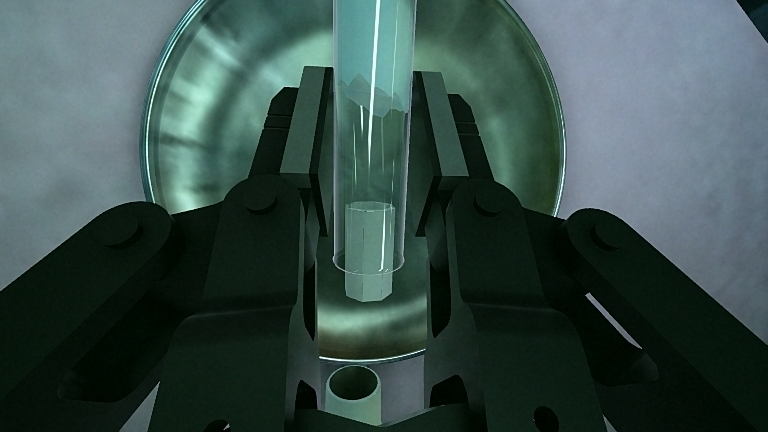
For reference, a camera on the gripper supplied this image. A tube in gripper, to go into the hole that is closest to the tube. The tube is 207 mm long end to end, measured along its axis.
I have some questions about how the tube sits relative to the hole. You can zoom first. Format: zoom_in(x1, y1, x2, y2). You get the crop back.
zoom_in(120, 12, 540, 432)
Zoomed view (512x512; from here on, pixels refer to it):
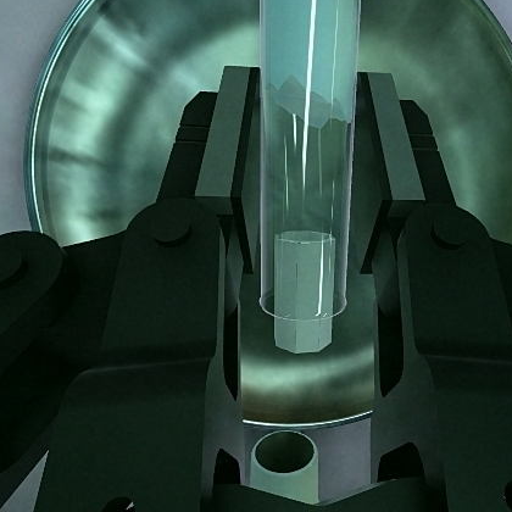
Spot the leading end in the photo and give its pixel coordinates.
[302, 338]
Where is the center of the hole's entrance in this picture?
[284, 450]
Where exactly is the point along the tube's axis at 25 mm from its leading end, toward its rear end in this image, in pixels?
[304, 241]
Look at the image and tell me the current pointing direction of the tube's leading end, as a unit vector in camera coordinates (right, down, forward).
[-0.03, 0.97, 0.24]
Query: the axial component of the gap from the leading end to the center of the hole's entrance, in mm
33.8
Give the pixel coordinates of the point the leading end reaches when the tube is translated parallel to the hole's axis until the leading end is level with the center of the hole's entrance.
[299, 459]
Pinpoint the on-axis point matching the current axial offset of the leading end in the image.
[286, 333]
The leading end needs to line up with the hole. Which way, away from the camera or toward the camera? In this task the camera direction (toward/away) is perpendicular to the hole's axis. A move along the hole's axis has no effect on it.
Away
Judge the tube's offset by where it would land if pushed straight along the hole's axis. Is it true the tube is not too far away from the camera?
Yes
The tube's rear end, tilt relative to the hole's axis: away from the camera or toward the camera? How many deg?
4° toward
